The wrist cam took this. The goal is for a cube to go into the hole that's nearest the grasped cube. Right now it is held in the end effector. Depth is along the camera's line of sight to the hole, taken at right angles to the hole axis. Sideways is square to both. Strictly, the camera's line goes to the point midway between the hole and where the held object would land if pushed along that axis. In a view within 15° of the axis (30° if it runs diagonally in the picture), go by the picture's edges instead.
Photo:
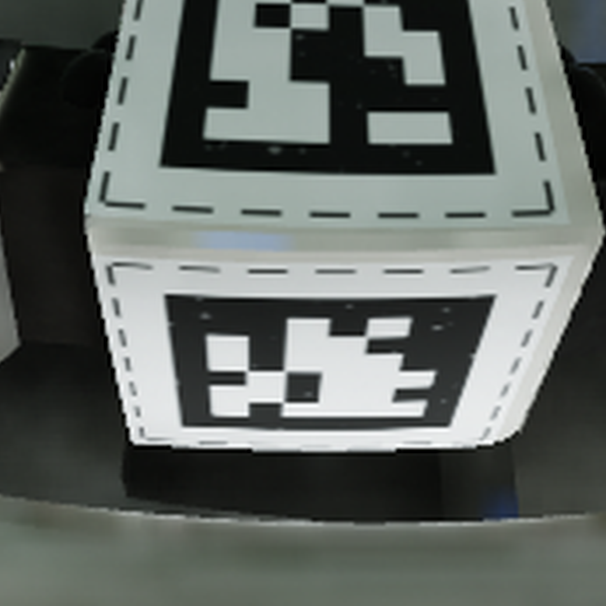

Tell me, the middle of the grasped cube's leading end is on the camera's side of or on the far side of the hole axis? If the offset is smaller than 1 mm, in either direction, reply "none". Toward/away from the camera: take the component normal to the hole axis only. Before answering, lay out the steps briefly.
Leading end at (320, 294), hole at (327, 354)
Gap along the axis ≈ 3.9 mm
Pushed straight in, it lands at (310, 317)
Its miss has a component of 27.4 px away from the camera
Scale that way ≈ 9.36 px/mm
Offset = 27.4 / 9.36 = 2.9 mm
=> far side
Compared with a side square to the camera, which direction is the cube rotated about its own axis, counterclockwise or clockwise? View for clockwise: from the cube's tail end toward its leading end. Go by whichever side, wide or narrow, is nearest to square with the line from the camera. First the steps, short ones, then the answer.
Across its leading end, its midline runs from (143, 288) to (495, 290)
Square to the camera, that would run from (145, 275) to (497, 303)
So it's rolled about 5° counterclockwise
=> counterclockwise
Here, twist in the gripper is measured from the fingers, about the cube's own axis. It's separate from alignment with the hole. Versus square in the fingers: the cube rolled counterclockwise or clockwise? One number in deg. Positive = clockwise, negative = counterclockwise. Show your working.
Across its leading end, its midline runs from (143, 288) to (495, 290)
Square in the fingers, that would run from (143, 284) to (496, 294)
So it's rolled about 1° counterclockwise
=> -1
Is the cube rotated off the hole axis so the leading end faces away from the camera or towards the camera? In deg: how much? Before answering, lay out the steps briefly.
Leading end at (320, 294)
20 mm back along its center line: (334, 148)
If it were straight, that would be at (384, 142)
The difference has a component of 20.5 px towards the camera
At about 9.97 px/mm, that's 20.5 / 9.97 = 2.1 mm
Its tail end leans asin(2.1 / 20) = 6° that way, so its leading end points away from the camera
=> 6 degrees away
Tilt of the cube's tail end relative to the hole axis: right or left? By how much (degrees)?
9 degrees left
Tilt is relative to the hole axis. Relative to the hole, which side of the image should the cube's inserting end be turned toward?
Left
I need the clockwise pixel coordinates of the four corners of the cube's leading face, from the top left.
(159, 154), (475, 157), (517, 447), (125, 446)
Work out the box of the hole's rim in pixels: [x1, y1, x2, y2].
[117, 187, 520, 529]
